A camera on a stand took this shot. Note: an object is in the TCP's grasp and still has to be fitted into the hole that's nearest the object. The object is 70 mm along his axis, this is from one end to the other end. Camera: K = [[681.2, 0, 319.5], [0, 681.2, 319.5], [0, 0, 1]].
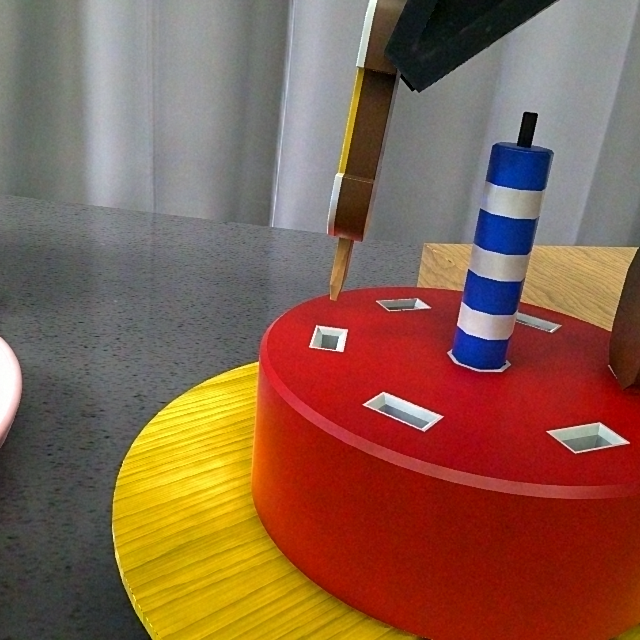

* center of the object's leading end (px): (335, 296)
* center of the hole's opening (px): (329, 338)
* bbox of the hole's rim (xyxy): [314, 327, 343, 349]
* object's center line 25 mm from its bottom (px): (356, 192)
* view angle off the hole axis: 67 degrees
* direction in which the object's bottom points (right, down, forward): [-0.18, 0.91, 0.36]
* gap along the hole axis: 10.8 mm
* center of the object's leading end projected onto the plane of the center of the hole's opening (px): (330, 337)
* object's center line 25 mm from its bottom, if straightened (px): (347, 191)
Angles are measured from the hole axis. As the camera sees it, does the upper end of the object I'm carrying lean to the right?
Yes
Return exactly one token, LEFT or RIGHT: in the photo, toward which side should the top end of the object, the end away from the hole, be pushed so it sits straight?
LEFT
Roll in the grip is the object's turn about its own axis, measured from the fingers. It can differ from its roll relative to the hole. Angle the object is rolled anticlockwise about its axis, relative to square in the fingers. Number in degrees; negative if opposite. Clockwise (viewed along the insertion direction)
1
